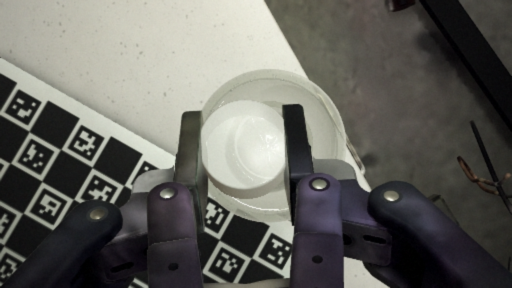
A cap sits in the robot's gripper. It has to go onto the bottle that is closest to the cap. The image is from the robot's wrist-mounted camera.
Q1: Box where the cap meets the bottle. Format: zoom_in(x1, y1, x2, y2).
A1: zoom_in(130, 50, 330, 250)
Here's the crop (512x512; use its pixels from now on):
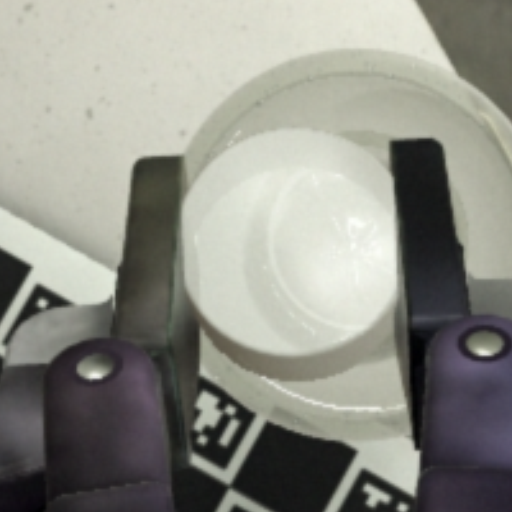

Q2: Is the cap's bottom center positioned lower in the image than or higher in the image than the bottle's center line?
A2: Lower

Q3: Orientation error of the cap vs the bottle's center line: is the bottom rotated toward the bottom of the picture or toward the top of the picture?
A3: Down

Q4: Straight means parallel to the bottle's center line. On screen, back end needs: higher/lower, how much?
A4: Lower, 14°

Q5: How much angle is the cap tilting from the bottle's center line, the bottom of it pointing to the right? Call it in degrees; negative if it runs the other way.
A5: 0

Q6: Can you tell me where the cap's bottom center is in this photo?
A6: [297, 272]

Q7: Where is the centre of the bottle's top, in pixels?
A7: [358, 240]

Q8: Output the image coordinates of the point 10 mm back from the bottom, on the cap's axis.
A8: [295, 254]

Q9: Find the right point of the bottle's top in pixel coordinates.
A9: [470, 240]

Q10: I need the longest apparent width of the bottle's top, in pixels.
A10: 222

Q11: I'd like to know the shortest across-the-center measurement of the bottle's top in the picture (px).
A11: 219

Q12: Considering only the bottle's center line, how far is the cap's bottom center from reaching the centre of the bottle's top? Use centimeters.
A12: Hard to tell when looking along the axis: roughly 0.90 to 3.30 cm. A side view would help.

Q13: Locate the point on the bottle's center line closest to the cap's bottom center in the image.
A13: [360, 237]

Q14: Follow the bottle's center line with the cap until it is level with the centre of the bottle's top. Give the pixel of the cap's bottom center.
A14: [302, 271]
